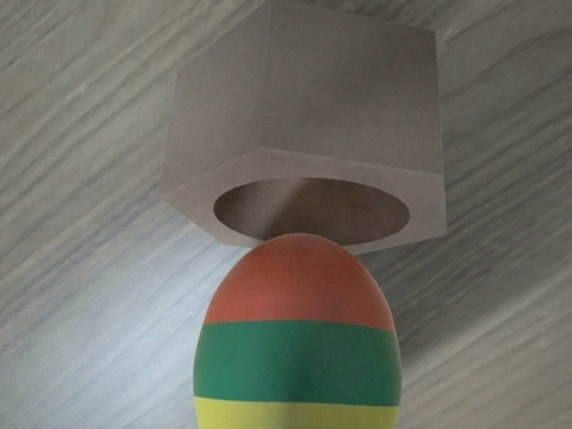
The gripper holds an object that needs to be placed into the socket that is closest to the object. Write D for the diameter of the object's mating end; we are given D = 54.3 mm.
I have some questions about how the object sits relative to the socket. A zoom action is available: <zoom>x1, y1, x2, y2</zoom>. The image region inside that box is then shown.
<zoom>130, 99, 460, 429</zoom>
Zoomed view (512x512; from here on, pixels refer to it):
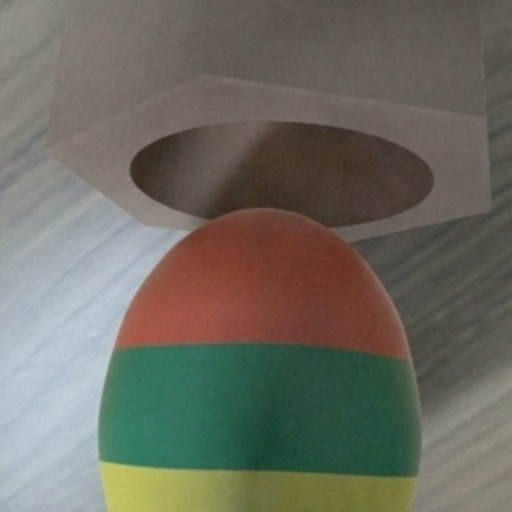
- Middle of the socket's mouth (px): (280, 184)
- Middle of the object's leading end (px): (266, 213)
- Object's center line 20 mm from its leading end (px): (263, 315)
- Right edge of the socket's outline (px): (431, 191)
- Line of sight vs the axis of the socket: 70°
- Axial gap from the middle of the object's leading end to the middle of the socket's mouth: 3 mm
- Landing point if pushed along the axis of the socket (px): (266, 198)
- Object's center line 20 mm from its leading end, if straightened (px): (261, 314)

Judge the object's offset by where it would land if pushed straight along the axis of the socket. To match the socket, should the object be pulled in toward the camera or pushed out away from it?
Pulled in

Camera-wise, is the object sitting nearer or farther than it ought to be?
farther

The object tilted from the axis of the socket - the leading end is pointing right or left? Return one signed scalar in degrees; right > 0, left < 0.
-1
